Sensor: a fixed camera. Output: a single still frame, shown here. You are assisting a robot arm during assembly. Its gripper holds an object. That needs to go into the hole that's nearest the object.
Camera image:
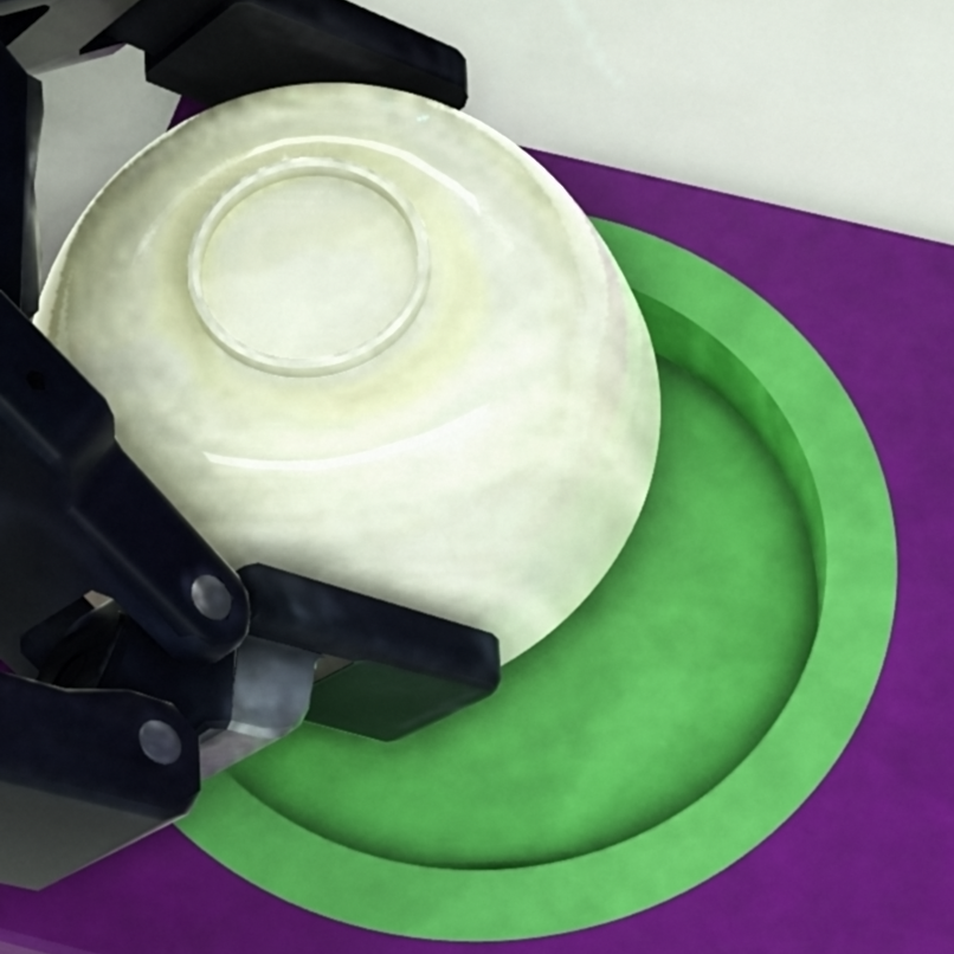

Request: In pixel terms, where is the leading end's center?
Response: (339, 413)

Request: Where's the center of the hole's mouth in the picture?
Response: (483, 547)

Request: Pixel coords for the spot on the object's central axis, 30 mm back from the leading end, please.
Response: (318, 293)

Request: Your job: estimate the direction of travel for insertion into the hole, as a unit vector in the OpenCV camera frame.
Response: [-0.03, 0.51, 0.86]

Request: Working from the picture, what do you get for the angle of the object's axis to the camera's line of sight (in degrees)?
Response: 28.4°

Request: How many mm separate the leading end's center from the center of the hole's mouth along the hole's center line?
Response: 5.7 mm

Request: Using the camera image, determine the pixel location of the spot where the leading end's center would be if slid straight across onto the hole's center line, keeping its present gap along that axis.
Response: (483, 524)

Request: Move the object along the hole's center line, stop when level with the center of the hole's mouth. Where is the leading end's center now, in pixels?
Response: (341, 436)

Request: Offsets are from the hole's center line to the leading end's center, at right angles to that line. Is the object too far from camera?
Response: Yes

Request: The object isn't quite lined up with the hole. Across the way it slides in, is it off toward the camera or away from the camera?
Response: away

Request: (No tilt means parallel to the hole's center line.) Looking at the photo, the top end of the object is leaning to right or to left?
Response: left

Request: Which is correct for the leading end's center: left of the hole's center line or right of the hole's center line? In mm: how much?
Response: Left, 17.1 mm

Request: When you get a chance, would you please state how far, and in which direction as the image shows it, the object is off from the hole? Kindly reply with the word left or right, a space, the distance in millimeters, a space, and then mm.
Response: left 17.1 mm

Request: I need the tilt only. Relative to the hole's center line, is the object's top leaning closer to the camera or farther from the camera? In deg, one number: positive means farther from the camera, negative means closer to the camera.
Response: -3.5

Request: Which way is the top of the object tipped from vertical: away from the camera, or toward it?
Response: toward
